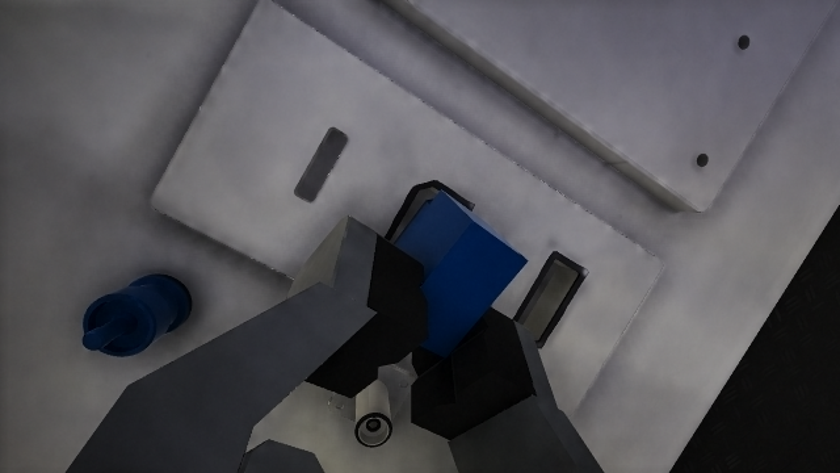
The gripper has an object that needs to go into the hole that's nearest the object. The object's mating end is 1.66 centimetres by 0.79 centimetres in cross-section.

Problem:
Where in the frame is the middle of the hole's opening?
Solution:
(424, 230)
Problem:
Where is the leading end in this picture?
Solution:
(422, 232)
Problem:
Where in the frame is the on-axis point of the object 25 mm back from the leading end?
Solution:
(455, 289)
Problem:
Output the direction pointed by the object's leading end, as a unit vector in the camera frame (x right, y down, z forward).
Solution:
[-0.20, -0.37, 0.91]
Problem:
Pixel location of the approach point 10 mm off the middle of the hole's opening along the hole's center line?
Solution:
(432, 236)
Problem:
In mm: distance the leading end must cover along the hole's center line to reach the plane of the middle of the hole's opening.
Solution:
Unclear from nearly end-on: probably 1 to 12 mm. A side view would help.
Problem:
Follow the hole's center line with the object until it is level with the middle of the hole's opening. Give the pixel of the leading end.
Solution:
(419, 230)
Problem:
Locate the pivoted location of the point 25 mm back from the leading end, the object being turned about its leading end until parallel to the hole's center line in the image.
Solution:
(448, 252)
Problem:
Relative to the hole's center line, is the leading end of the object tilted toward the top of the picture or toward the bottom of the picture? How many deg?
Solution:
Up, 14°
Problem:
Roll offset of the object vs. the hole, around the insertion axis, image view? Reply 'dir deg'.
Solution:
cw 4
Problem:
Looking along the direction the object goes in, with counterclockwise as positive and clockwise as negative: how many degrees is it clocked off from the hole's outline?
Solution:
-4°
